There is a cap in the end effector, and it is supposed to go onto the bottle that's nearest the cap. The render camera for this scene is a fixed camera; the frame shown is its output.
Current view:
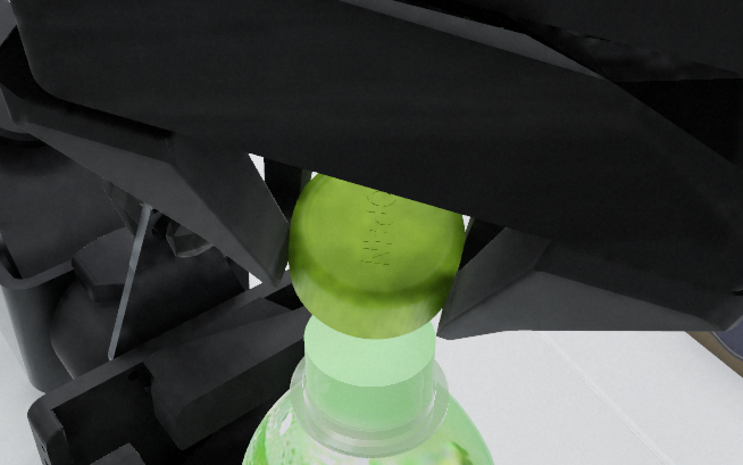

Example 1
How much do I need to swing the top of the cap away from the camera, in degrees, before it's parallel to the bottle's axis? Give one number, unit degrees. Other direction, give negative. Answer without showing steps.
22
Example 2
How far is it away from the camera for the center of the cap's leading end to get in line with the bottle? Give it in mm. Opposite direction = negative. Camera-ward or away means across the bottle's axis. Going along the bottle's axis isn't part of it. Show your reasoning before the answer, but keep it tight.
Lower end at (372, 261), bottle at (369, 336)
Gap along the axis ≈ 19.5 mm
Pushed straight on, it lands at (370, 337)
Its miss has a component of 1.4 px closer to the camera
Scale that way ≈ 3.71 px/mm
Offset = 1.4 / 3.71 = 0.4 mm
Final answer: 0.4
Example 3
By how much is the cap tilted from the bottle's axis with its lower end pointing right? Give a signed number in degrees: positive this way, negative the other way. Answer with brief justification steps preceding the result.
Lower end at (372, 261)
10 mm back along its center line: (376, 234)
If it were straight, that would be at (373, 217)
The difference has a component of 4.1 px right
At about 5.81 px/mm, that's 4.1 / 5.81 = 0.7 mm
Its top leans asin(0.7 / 10) = 4° that way, so its lower end points left
Final answer: -4
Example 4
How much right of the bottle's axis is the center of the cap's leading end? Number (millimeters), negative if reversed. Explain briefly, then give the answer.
Lower end at (372, 261), bottle at (369, 336)
Gap along the axis ≈ 19.5 mm
Pushed straight on, it lands at (370, 337)
Its miss has a component of 0.4 px right
Scale that way ≈ 5.15 px/mm
Offset = 0.4 / 5.15 = 0.1 mm
Final answer: 0.1
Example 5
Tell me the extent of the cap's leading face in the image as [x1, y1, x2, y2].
[288, 190, 455, 339]
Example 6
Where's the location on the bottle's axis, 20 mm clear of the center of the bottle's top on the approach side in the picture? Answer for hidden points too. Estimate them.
(371, 257)
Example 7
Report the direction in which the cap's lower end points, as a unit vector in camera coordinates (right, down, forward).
[-0.02, 0.52, 0.86]
